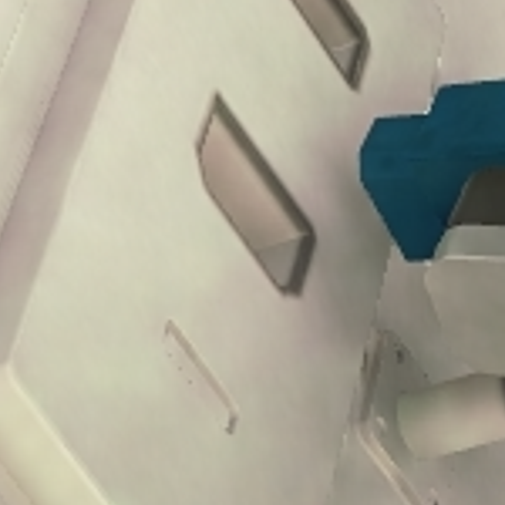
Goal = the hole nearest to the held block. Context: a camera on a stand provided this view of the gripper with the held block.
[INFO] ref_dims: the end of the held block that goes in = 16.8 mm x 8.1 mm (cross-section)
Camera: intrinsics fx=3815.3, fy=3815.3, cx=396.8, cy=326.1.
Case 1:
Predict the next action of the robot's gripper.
Tilt the held block's tail end 11 deg up in the image and 6 deg away from the camera, pivoting on its leading end. Move the held block 0.0042 m up in the image and 0.0110 m toward the camera. Then push it straight in.
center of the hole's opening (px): (255, 202)
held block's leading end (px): (394, 196)
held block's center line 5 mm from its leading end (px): (433, 193)
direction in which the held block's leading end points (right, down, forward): [-0.86, 0.06, 0.51]
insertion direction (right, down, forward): [-0.86, 0.27, 0.44]
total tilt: 13 deg
